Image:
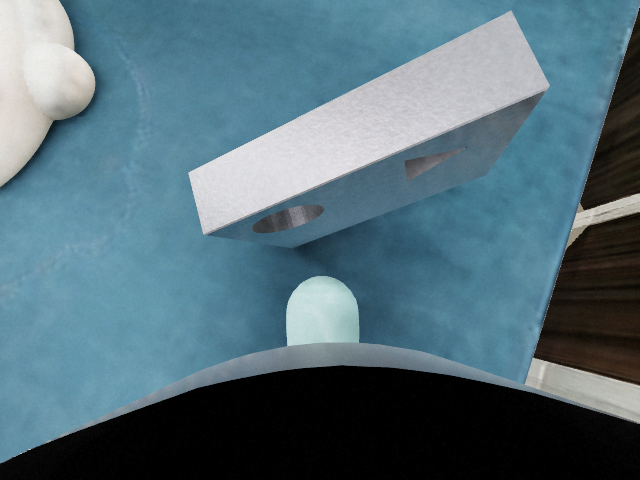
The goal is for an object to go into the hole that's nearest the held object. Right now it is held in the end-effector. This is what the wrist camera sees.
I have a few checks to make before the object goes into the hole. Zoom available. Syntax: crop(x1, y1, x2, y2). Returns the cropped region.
crop(210, 160, 430, 380)
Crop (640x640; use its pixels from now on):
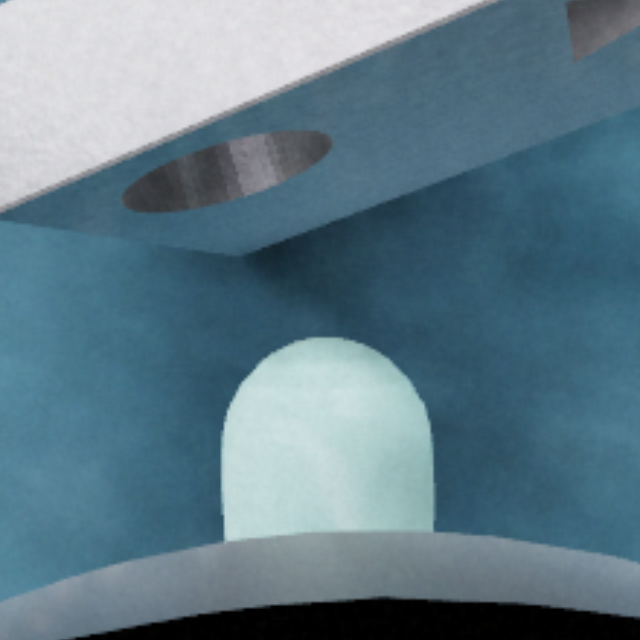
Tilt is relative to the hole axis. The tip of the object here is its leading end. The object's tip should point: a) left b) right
a
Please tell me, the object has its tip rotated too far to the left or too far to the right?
Too far to the right.
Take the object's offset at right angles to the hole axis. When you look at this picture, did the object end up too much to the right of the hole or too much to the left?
right
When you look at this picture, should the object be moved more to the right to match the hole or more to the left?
left
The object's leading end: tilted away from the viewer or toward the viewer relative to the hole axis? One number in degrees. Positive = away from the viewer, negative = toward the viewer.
-7
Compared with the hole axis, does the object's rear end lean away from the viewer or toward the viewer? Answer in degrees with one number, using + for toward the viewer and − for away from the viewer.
-7
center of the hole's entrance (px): [228, 174]
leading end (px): [324, 337]
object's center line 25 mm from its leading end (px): [327, 502]
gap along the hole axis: 29 mm
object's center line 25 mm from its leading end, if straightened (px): [374, 497]
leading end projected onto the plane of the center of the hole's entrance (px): [270, 165]
